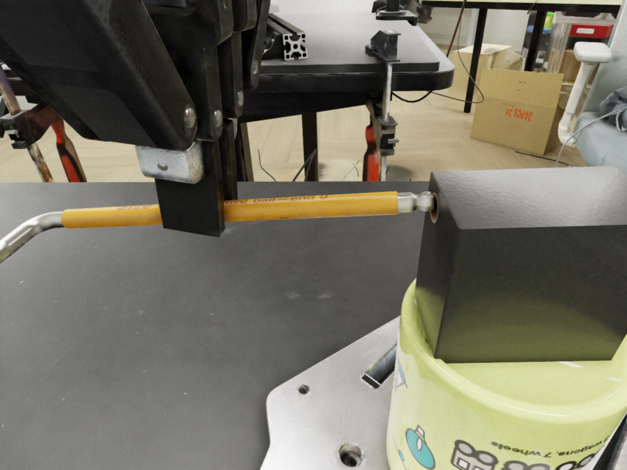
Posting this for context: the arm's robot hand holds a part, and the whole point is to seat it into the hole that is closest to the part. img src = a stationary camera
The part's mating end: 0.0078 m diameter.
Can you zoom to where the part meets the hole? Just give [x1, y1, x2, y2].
[340, 140, 460, 260]
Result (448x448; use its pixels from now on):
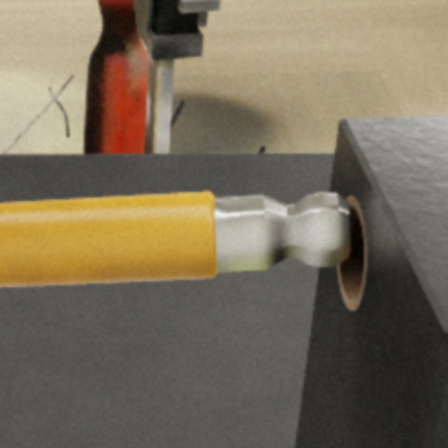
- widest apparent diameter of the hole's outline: 95 px
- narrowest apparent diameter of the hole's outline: 25 px
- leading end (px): [349, 228]

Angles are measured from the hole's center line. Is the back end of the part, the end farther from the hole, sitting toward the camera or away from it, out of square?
Away from it

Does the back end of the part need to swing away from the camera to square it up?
No
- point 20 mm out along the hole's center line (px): [126, 259]
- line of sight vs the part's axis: 86.1 degrees
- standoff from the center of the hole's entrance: 0.9 mm

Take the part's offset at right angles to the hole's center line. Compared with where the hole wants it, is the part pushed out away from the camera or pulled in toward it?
Pulled in

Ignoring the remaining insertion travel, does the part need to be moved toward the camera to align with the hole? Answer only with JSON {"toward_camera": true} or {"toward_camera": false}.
{"toward_camera": false}
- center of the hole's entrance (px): [351, 253]

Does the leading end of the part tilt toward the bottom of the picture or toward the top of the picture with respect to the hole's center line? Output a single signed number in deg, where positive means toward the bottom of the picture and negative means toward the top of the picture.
-1.1
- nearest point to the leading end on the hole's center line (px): [340, 253]
